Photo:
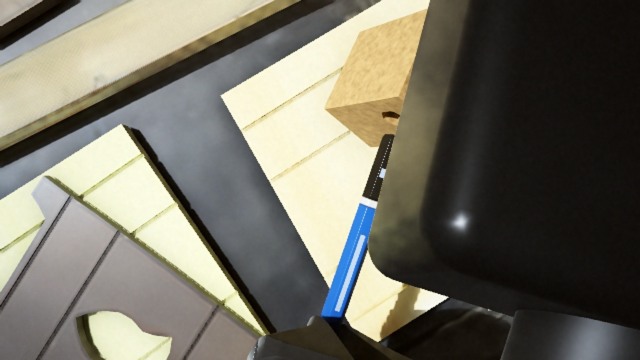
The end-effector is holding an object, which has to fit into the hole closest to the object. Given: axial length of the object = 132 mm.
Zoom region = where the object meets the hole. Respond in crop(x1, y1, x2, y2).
crop(340, 80, 490, 230)
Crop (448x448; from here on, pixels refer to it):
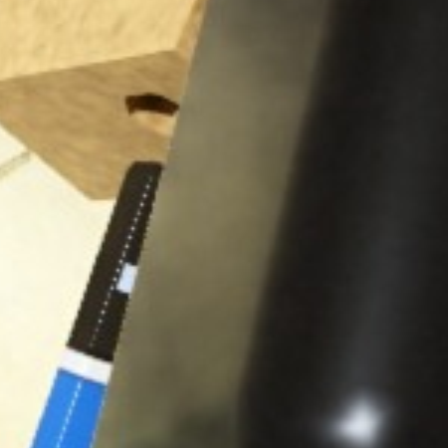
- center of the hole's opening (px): (158, 114)
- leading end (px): (165, 165)
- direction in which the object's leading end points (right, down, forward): [0.32, -0.95, -0.05]
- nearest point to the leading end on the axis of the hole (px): (132, 177)
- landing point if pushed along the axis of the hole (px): (192, 99)
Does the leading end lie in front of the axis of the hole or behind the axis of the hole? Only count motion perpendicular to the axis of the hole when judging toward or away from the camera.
in front
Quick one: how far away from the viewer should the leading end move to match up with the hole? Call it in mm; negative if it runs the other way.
6.4
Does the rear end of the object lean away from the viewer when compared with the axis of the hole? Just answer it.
yes
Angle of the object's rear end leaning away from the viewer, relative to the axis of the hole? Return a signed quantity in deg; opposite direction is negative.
20
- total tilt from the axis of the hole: 21°
